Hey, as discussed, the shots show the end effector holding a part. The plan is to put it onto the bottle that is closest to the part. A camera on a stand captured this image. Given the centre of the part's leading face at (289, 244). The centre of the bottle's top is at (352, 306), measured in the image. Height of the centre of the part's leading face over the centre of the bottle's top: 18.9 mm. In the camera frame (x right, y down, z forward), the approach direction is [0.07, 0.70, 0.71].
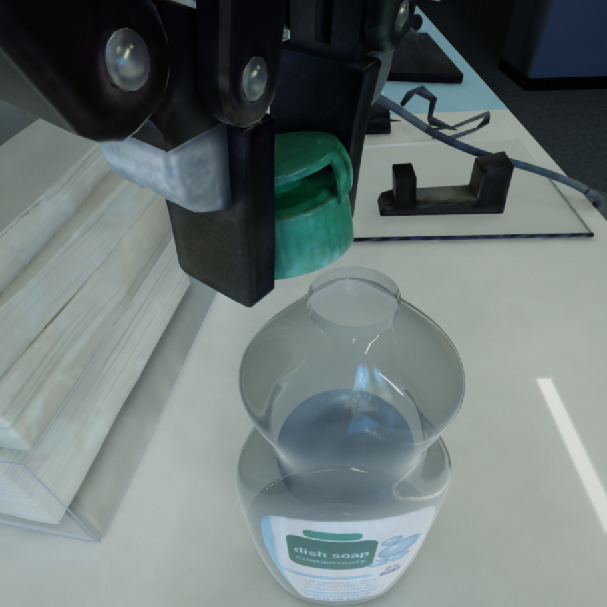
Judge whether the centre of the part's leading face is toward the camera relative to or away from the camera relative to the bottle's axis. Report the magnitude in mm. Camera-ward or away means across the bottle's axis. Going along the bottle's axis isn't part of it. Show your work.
Bottom at (289, 244), bottle at (352, 306)
Gap along the axis ≈ 18.9 mm
Pushed straight on, it lands at (293, 304)
Its miss has a component of 1.6 px away from the camera
Scale that way ≈ 2.58 px/mm
Offset = 1.6 / 2.58 = 0.6 mm
Answer: Away, 0.6 mm

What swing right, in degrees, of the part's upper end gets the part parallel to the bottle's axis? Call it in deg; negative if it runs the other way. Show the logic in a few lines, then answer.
Bottom at (289, 244)
10 mm back along its center line: (280, 204)
If it were straight, that would be at (287, 205)
The difference has a component of 7.0 px left
At about 4.59 px/mm, that's 7.0 / 4.59 = 1.5 mm
Its upper end leans asin(1.5 / 10) = 9° that way, so its bottom points right
Answer: 9

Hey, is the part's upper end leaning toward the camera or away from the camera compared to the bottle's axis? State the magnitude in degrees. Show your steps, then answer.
Bottom at (289, 244)
10 mm back along its center line: (280, 204)
If it were straight, that would be at (287, 205)
The difference has a component of 2.6 px away from the camera
At about 2.37 px/mm, that's 2.6 / 2.37 = 1.1 mm
Its upper end leans asin(1.1 / 10) = 6° that way, so its bottom points toward the camera
Answer: Away, 6 degrees
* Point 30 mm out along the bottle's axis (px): (360, 200)
